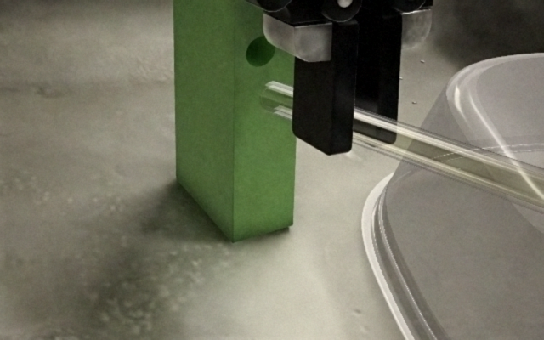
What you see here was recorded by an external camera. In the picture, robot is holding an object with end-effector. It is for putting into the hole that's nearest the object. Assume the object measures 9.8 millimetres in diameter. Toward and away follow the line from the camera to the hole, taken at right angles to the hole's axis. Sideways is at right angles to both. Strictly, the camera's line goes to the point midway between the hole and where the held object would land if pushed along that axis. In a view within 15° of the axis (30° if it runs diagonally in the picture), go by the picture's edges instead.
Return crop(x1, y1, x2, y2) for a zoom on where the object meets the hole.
crop(200, 30, 330, 160)
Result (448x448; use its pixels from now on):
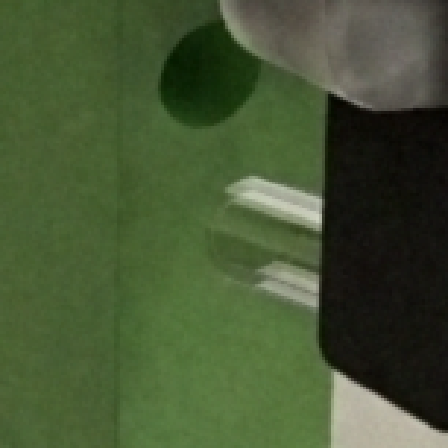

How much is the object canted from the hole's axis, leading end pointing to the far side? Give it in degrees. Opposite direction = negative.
11

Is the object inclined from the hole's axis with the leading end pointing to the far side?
Yes

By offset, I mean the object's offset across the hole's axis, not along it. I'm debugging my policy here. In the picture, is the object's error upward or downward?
Downward

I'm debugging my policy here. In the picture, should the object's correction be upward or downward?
Upward

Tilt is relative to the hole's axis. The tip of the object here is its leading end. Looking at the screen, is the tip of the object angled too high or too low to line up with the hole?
Too low

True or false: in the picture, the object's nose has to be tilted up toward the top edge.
True

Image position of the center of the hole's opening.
(210, 75)

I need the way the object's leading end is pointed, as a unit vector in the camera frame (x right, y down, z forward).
[-0.49, -0.22, 0.84]

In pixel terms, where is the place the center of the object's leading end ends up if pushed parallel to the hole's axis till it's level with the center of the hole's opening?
(171, 159)

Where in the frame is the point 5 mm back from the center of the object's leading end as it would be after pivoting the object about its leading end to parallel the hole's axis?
(280, 254)
